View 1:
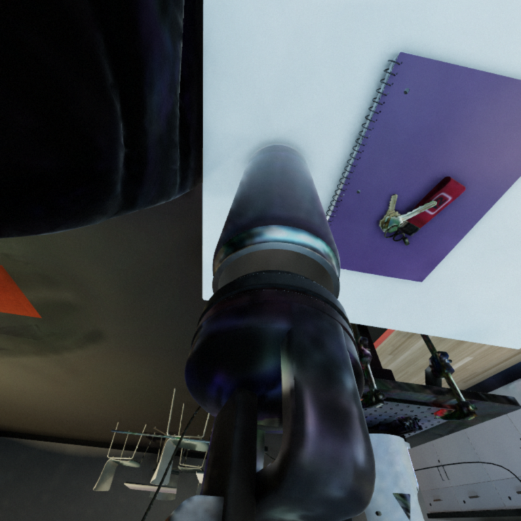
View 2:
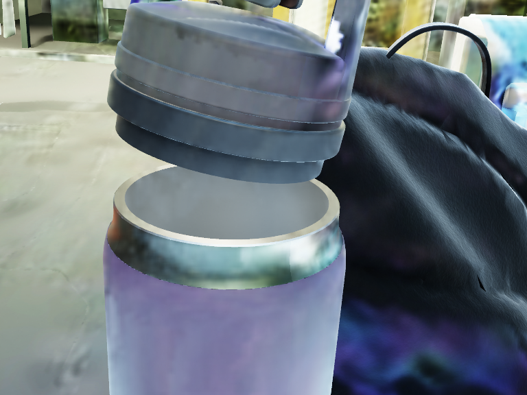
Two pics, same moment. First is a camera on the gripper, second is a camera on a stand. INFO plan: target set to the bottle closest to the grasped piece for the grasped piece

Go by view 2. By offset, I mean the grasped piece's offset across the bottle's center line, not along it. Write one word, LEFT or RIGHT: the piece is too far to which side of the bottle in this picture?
LEFT

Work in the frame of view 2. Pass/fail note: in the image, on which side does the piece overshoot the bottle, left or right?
Left

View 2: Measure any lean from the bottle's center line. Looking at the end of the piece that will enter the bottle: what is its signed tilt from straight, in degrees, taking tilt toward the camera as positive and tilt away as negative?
2°

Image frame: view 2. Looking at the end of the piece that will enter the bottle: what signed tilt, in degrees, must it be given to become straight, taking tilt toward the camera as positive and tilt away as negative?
-2°

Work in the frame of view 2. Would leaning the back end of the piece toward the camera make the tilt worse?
No

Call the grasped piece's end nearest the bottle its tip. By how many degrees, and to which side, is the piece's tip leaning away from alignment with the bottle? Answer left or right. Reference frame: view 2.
10 degrees, left

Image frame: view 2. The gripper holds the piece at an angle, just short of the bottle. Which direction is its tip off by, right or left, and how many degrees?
Left, 10 degrees
